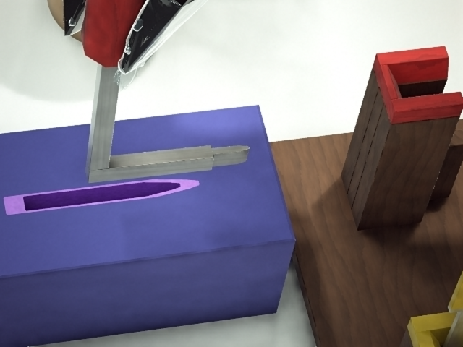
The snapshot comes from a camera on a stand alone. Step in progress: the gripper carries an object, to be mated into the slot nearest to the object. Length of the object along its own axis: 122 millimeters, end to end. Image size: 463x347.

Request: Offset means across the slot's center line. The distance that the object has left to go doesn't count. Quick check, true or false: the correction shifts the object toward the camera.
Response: False
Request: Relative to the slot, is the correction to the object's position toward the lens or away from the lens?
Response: Away from the lens
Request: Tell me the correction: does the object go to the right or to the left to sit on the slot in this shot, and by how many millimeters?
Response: To the left, 19 millimeters
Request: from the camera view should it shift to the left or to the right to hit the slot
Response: to the left
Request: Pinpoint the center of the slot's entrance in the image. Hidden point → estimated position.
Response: (103, 194)
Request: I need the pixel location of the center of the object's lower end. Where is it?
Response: (167, 168)
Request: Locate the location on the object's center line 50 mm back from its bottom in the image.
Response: (184, 71)
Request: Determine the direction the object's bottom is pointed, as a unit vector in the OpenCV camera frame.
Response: [-0.13, 0.56, 0.82]
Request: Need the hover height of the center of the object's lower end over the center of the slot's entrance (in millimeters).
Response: 28 mm
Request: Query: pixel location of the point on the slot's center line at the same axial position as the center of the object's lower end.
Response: (107, 146)
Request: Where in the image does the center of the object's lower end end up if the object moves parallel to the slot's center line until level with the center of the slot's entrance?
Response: (159, 216)
